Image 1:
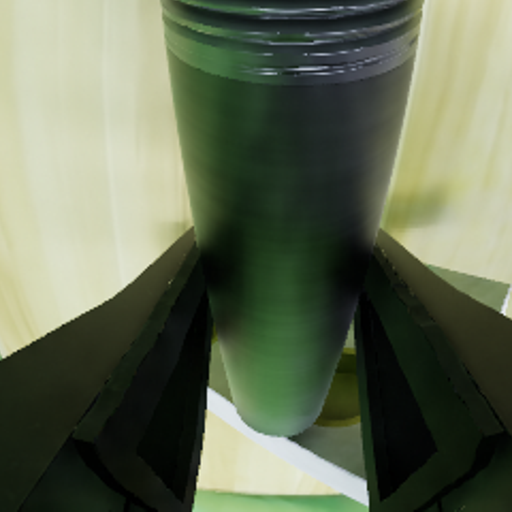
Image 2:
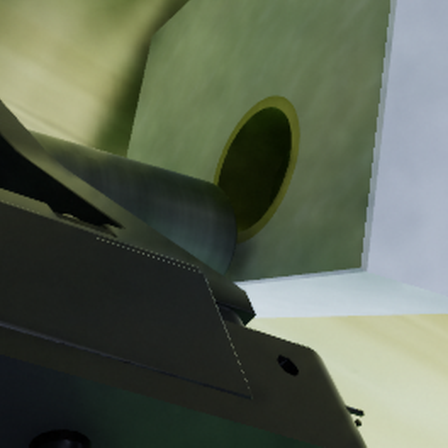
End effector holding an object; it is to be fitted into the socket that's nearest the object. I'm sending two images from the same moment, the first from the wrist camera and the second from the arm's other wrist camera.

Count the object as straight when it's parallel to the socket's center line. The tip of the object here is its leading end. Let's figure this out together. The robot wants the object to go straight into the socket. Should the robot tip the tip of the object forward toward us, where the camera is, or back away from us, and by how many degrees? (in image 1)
Forward toward us, 16 degrees.

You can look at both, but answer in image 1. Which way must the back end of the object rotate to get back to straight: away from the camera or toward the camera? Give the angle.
Away from the camera, 16°

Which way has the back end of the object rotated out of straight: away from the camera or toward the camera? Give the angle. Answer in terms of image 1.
Toward the camera, 16°

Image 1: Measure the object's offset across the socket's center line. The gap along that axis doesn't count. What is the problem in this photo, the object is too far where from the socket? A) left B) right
A

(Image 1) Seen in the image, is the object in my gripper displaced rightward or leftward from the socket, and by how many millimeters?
Leftward, 21.9 mm

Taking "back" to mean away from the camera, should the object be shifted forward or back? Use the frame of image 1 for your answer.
back

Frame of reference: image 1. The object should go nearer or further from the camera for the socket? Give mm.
Further, 5.3 mm.

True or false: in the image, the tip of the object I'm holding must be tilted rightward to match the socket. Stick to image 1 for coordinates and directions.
True

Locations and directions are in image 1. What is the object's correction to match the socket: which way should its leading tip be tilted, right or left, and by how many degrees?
Right, 7 degrees

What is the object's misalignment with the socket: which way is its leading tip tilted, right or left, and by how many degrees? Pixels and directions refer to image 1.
Left, 7 degrees
